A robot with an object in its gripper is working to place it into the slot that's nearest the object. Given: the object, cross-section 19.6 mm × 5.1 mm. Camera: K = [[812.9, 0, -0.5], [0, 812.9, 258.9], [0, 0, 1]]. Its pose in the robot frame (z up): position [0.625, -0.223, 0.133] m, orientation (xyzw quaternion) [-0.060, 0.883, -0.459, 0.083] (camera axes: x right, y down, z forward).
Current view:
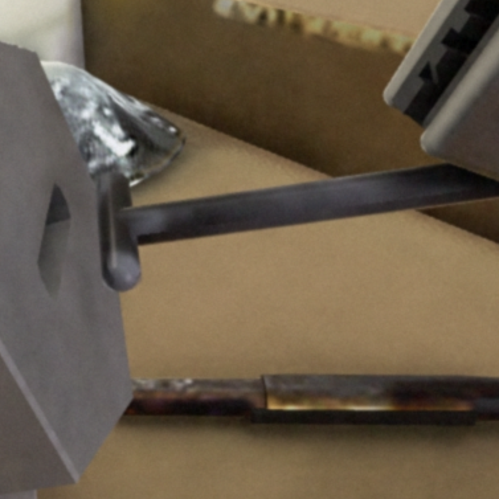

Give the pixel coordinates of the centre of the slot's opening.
(55, 238)
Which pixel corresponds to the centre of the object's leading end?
(98, 231)
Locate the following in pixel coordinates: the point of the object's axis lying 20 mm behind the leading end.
(260, 209)
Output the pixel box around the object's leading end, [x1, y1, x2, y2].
[92, 170, 105, 300]
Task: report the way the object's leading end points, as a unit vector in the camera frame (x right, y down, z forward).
[-0.98, 0.13, 0.17]
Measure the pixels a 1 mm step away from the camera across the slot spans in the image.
2.3
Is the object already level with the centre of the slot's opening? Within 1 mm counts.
No
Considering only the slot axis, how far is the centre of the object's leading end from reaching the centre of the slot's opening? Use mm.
6.9 mm
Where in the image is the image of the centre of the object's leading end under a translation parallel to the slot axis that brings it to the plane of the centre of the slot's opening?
(49, 245)
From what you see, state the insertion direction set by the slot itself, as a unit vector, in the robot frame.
[0.95, 0.00, -0.33]
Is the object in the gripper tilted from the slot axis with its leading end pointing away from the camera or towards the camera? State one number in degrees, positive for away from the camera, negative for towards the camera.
-12
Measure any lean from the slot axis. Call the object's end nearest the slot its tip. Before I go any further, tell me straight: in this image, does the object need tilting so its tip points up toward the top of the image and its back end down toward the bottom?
No
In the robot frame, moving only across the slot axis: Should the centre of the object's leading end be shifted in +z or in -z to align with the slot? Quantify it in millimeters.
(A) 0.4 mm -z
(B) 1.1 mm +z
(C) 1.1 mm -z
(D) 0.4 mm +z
C
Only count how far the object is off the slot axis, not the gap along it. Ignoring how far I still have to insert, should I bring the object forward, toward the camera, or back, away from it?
I should bring it back.
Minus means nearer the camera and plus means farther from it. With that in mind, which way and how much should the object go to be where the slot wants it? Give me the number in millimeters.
+3.4 mm
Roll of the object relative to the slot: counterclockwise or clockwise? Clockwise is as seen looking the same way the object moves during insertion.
Counterclockwise
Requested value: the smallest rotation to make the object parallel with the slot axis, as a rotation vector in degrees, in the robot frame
[-2, 12, -6]
